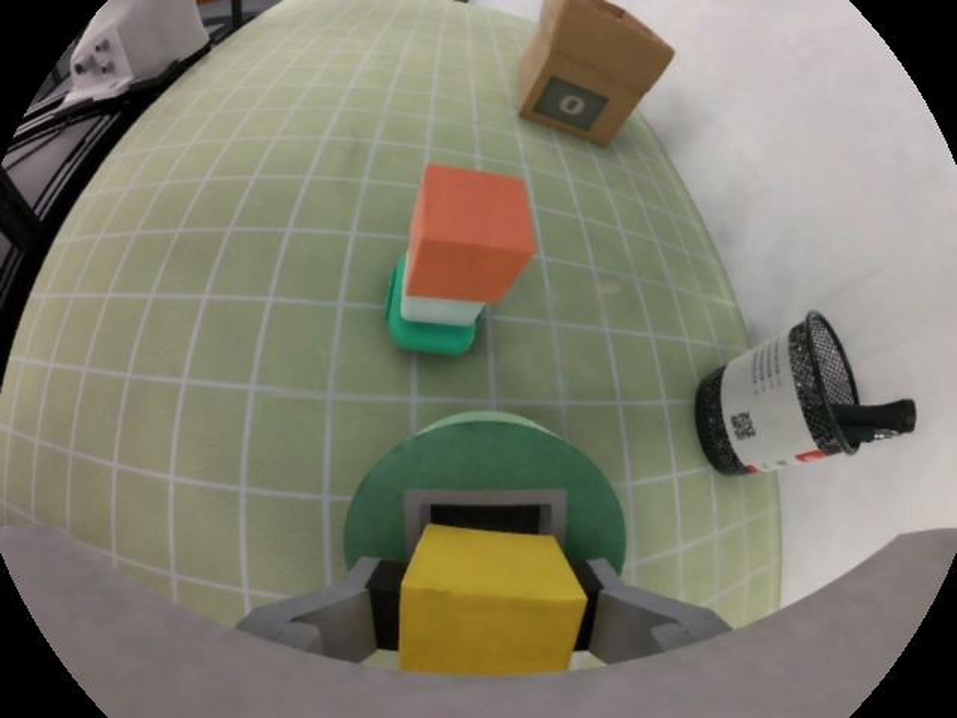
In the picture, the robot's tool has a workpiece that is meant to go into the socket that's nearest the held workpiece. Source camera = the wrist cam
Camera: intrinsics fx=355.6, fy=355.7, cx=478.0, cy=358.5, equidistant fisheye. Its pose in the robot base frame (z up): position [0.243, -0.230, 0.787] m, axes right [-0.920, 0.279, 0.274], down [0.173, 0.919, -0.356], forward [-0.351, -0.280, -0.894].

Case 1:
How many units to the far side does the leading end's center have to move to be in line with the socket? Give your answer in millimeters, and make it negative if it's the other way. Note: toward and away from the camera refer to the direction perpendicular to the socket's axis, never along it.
-6
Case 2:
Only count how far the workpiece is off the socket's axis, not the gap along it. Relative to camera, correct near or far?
Near
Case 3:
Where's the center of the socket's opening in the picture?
x=484, y=564
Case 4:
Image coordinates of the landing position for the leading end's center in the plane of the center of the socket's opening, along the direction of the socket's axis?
x=483, y=584
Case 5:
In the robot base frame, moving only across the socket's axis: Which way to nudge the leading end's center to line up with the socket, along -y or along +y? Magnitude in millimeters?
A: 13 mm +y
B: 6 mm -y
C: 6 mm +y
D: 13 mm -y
B
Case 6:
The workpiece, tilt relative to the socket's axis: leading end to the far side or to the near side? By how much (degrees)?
Far side, 0.4°
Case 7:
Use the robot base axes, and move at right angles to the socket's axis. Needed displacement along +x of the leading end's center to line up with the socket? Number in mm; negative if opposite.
-2
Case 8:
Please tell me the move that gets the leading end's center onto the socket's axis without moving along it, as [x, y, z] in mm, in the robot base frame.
[-1.7, -5.9, 1.9]
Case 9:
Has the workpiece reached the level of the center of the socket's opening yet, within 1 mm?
Yes
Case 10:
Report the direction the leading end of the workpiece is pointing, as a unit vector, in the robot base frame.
[-0.35, -0.19, -0.92]
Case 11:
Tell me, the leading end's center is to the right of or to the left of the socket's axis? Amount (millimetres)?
0 mm
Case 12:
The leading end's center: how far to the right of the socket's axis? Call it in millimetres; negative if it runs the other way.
0
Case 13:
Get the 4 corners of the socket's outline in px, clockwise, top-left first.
x=418, y=503, x=552, y=503, x=545, y=613, x=423, y=612
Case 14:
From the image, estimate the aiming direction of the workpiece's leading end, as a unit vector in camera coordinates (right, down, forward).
[0.02, 0.10, 1.00]
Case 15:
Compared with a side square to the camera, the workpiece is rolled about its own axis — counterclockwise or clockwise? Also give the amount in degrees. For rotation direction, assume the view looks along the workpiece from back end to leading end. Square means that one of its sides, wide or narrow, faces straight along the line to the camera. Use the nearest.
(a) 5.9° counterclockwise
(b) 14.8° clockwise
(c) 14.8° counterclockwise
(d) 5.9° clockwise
d
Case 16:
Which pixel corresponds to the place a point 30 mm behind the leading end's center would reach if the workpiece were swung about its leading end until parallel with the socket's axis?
x=482, y=655
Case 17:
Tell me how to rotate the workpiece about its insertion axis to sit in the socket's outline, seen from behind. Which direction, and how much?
Counterclockwise, 6.3 degrees
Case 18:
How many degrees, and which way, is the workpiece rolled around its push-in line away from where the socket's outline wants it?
6.3° clockwise.
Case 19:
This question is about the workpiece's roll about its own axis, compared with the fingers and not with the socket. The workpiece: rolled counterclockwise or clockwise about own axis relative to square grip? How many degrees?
Clockwise, 5.9°
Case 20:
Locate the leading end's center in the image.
x=483, y=585
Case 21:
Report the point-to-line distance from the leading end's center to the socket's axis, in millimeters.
6 mm
